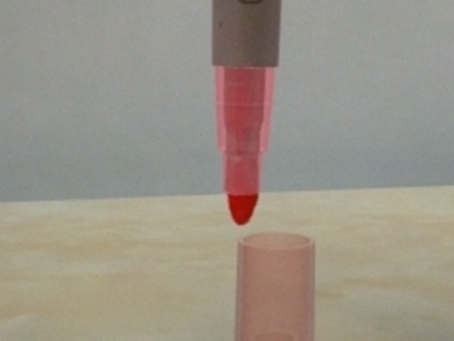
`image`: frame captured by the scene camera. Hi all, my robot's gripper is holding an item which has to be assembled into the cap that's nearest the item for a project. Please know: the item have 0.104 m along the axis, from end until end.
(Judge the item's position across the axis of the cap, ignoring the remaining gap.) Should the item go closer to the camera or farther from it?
Closer
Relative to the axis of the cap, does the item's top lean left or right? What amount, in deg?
right, 0.3 degrees
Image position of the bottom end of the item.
[240, 225]
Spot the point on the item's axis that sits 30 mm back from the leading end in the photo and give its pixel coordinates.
[245, 43]
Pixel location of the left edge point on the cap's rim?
[242, 239]
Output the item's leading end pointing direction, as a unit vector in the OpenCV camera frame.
[-0.03, 1.00, -0.01]
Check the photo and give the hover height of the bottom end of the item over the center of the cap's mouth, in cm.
0.2 cm
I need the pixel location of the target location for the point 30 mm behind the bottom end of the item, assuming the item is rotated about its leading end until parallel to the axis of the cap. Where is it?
[244, 42]
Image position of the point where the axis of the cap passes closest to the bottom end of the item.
[276, 229]
